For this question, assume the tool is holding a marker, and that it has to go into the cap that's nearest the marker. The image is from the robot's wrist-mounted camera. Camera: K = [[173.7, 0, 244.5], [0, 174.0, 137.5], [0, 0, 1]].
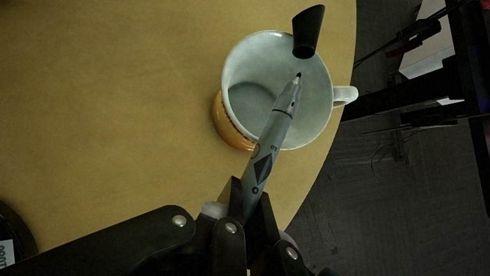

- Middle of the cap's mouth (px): (303, 52)
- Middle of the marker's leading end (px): (300, 71)
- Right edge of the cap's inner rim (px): (313, 53)
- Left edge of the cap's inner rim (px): (293, 51)
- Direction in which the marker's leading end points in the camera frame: [0.42, -0.88, 0.22]
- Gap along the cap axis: 16 mm
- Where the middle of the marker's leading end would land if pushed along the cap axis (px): (305, 51)
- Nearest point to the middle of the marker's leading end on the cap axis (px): (298, 72)

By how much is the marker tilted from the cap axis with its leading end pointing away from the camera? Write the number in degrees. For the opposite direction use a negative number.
+6.8

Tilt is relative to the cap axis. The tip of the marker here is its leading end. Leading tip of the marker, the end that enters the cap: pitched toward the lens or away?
Away

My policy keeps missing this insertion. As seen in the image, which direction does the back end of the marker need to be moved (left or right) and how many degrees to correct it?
Right, 9.5 degrees
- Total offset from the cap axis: 2 mm
